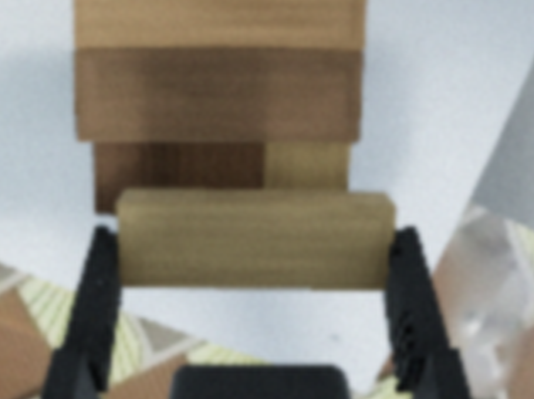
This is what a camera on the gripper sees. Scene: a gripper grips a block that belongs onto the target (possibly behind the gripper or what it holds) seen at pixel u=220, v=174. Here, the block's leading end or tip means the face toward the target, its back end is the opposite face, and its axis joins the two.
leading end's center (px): (255, 230)
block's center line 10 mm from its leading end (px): (256, 244)
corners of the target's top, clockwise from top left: (176, 129), (266, 131), (263, 218), (176, 217)
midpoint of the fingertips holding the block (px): (255, 249)
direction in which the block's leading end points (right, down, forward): [0.00, -0.33, 0.95]
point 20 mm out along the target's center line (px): (217, 197)
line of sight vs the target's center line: 15°
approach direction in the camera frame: [-0.01, -0.32, 0.95]

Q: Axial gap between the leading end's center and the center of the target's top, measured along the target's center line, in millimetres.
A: Unclear from nearly end-on: about 0 to 11 mm. A side view would help.
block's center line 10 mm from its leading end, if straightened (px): (256, 244)
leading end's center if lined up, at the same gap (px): (220, 177)
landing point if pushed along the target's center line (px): (255, 226)

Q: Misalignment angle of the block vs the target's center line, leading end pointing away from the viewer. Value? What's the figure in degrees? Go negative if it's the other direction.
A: 0

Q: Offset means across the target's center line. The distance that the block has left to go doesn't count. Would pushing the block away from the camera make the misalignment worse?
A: Yes

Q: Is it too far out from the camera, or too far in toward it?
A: Too far out from the camera, 14 mm.

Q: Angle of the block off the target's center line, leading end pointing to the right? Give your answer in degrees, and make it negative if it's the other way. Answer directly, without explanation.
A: +1

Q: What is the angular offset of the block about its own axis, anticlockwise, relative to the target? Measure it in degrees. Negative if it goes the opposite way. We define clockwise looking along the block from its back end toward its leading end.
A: +1
